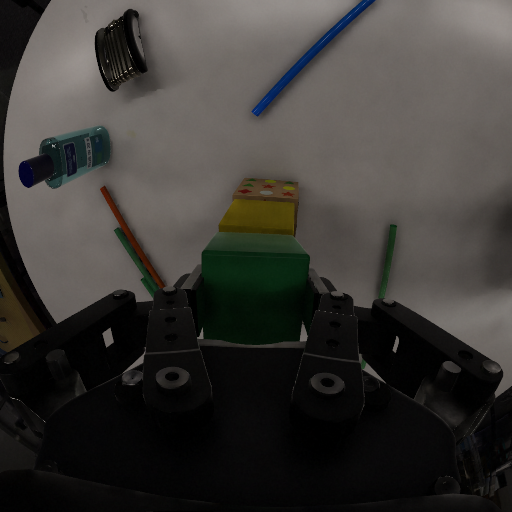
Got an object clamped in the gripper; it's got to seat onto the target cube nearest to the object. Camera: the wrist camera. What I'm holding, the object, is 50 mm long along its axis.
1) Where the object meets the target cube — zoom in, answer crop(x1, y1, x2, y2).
crop(170, 180, 380, 390)
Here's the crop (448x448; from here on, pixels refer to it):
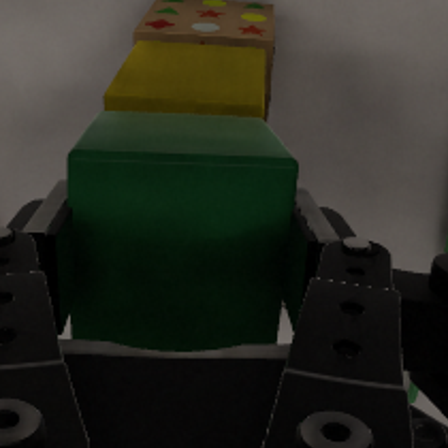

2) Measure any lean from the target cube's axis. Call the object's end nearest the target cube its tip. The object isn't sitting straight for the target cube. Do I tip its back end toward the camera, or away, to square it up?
Away

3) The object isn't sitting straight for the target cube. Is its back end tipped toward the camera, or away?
Toward

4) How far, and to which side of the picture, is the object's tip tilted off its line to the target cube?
5° to the left
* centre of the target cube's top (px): (180, 169)
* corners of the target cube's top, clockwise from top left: (101, 93), (264, 105), (251, 237), (109, 222)
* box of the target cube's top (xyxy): [101, 93, 264, 237]
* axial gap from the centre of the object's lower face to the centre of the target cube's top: 13.0 mm
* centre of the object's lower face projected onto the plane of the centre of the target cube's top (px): (182, 169)
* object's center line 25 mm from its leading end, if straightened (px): (162, 245)
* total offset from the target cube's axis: 0.8 mm
